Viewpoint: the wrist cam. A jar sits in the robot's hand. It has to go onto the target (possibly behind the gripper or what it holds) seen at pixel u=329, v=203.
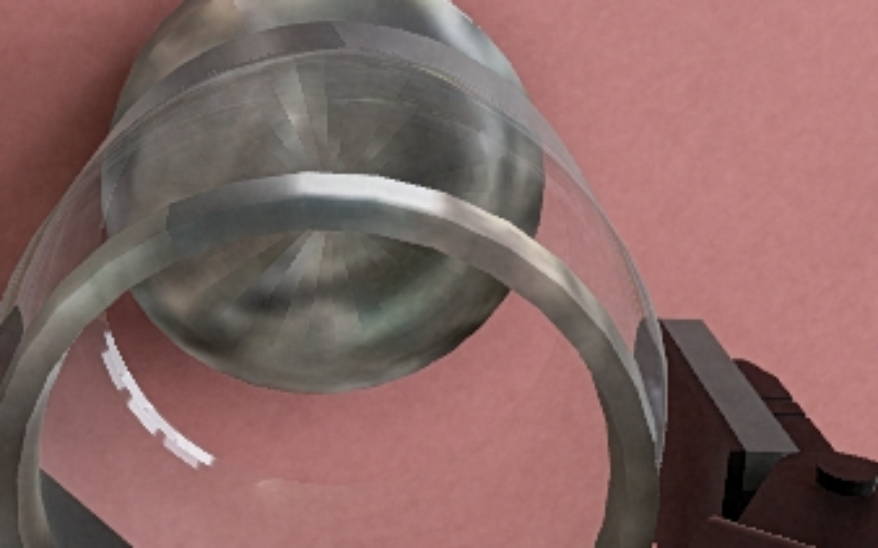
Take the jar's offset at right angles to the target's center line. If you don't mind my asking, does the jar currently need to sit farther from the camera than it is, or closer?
closer
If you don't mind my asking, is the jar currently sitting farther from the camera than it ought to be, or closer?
farther
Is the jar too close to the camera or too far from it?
Too far
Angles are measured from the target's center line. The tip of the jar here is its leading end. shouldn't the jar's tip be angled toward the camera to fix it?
yes
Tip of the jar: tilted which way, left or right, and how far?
6° to the right
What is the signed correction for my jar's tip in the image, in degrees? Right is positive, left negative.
-6°
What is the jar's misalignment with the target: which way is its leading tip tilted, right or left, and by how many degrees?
Right, 6 degrees
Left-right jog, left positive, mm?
-1.9 mm
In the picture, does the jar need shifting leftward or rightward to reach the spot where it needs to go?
It needs shifting rightward.
